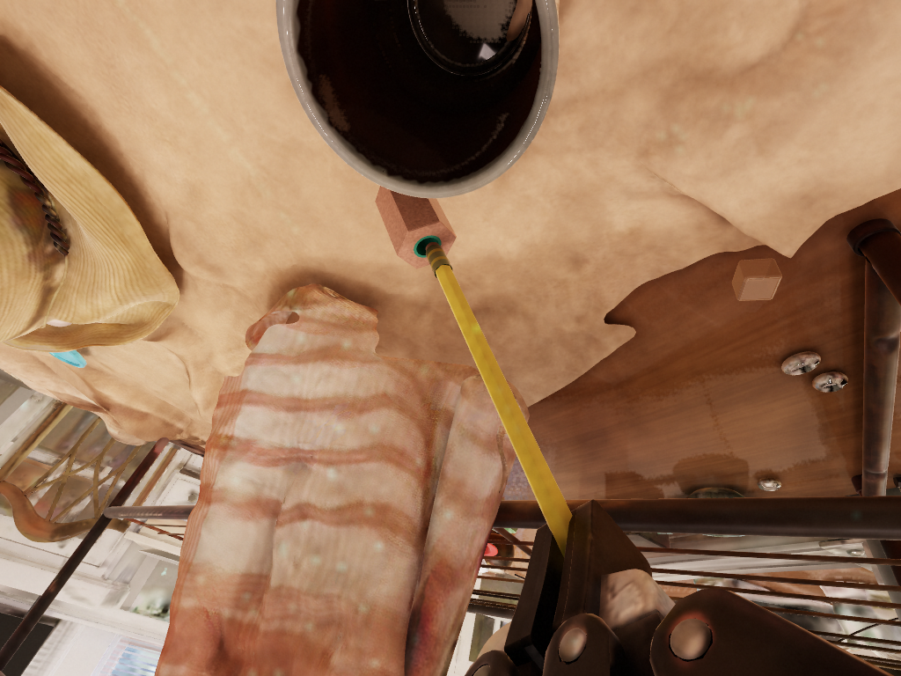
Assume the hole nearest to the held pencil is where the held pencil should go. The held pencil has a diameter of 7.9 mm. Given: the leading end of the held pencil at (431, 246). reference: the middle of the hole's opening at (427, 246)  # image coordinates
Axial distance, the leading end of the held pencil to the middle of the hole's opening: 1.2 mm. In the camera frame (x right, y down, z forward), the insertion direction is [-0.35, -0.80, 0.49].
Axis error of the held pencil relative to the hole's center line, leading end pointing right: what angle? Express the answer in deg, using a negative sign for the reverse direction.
0.3
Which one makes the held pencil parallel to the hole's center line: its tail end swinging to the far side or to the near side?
Far side
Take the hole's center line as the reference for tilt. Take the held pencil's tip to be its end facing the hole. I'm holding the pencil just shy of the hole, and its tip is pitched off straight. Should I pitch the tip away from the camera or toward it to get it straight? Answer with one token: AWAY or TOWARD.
TOWARD
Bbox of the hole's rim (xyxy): [416, 237, 438, 255]
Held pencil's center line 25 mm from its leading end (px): (448, 283)
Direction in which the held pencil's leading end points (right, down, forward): [-0.30, -0.72, 0.63]
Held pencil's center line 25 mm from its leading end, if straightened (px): (452, 289)
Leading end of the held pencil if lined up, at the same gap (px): (428, 248)
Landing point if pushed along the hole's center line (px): (430, 244)
